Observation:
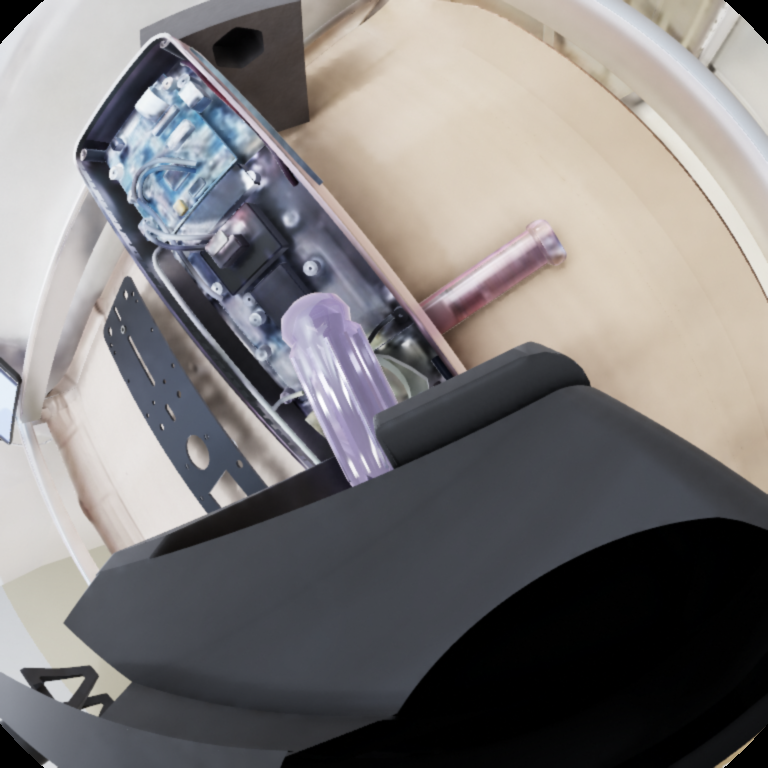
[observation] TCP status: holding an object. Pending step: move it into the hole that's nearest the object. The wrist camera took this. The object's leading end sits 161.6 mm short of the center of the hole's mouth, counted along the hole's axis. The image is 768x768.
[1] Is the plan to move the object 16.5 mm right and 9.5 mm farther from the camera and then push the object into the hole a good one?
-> Yes. It's already straight, so go ahead.
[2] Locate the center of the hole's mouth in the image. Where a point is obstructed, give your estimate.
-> [238, 48]
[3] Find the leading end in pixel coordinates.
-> [305, 301]
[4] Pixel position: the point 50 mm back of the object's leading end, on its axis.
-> [376, 450]
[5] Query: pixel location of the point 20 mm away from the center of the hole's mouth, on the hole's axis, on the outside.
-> [246, 63]
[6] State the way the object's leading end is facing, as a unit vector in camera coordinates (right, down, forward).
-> [-0.43, -0.90, 0.04]
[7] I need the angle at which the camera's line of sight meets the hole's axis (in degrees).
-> 30°
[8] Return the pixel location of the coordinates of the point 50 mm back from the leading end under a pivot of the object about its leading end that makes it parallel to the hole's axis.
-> [374, 450]
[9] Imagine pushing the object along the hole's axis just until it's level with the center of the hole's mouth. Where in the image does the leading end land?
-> [204, 49]
